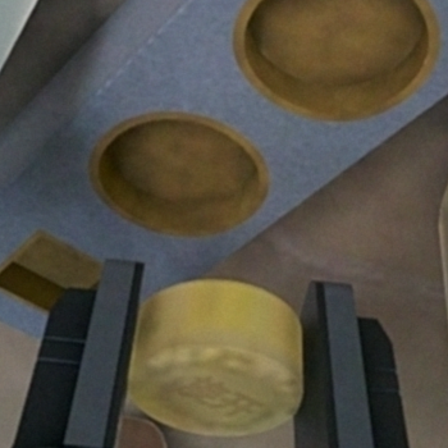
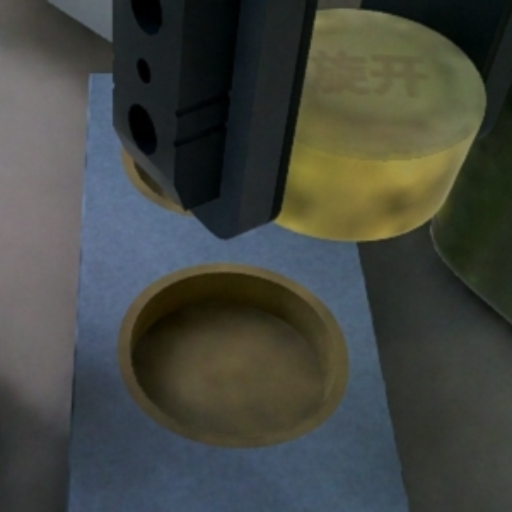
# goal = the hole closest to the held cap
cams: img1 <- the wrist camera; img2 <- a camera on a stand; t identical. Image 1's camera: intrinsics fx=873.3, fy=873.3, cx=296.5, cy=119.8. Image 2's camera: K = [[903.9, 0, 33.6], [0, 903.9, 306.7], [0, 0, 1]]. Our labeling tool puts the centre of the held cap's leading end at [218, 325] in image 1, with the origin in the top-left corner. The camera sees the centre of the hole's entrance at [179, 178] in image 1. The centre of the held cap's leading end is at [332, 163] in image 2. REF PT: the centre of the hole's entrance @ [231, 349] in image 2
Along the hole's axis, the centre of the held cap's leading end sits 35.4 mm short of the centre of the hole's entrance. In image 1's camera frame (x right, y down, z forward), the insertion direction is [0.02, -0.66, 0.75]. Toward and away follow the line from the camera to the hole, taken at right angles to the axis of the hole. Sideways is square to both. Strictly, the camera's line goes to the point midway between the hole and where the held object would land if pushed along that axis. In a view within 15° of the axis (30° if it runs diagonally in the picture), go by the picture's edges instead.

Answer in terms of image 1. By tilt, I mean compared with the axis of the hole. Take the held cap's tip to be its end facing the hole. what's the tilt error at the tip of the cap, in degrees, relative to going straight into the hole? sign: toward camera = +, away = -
+2.5°

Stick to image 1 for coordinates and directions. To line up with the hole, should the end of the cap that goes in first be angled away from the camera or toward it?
away
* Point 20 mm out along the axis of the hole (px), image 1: [166, 252]
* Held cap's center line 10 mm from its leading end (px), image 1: [213, 375]
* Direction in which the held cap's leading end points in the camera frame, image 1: [0.02, -0.69, 0.72]
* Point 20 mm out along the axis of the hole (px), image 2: [249, 270]
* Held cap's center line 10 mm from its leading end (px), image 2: [352, 106]
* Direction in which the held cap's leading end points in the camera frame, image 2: [0.01, 0.59, 0.81]
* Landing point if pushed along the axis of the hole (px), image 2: [286, 320]
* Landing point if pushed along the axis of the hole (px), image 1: [233, 184]
